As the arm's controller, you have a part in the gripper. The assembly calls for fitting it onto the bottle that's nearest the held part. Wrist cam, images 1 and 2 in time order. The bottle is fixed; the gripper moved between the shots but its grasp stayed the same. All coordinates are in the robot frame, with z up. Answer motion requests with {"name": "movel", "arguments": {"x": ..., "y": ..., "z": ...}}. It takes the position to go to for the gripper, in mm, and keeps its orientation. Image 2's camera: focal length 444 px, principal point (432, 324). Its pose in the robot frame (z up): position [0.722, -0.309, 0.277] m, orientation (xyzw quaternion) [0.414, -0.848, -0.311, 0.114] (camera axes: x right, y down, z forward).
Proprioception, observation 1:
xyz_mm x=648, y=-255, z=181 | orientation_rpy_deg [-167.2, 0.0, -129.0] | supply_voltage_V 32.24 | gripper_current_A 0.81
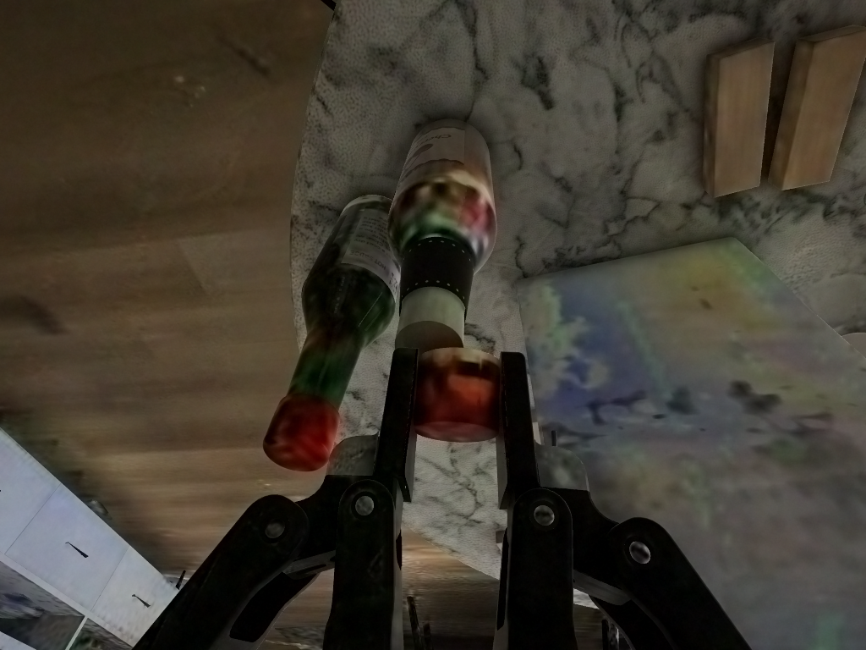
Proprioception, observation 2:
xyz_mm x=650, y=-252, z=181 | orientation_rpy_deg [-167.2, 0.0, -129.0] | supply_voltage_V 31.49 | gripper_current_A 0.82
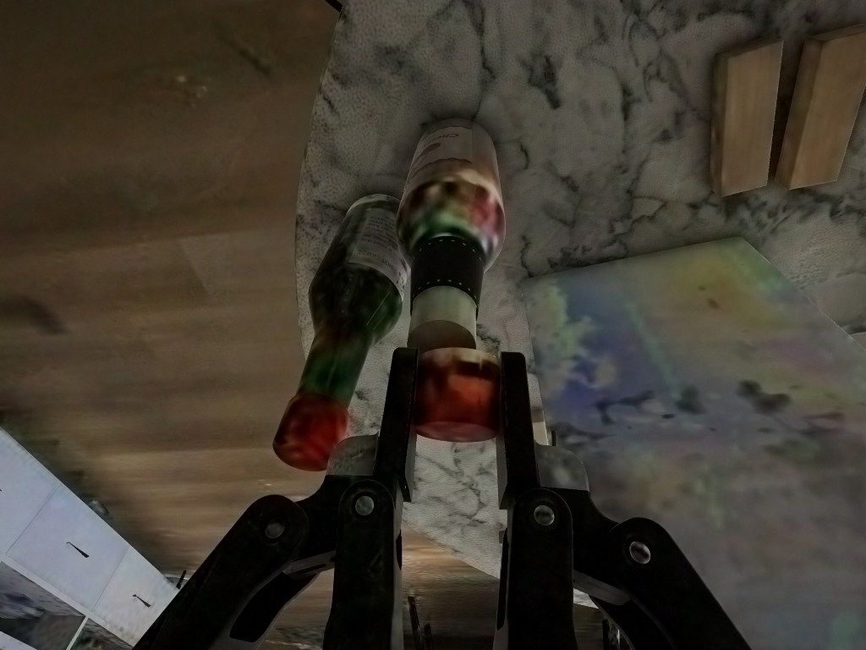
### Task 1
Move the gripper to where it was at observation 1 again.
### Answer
{"name": "movel", "arguments": {"x": 648, "y": -255, "z": 181}}
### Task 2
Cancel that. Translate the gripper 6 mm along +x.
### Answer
{"name": "movel", "arguments": {"x": 656, "y": -252, "z": 181}}
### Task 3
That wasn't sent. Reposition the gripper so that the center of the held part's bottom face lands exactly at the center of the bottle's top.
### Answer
{"name": "movel", "arguments": {"x": 653, "y": -248, "z": 173}}
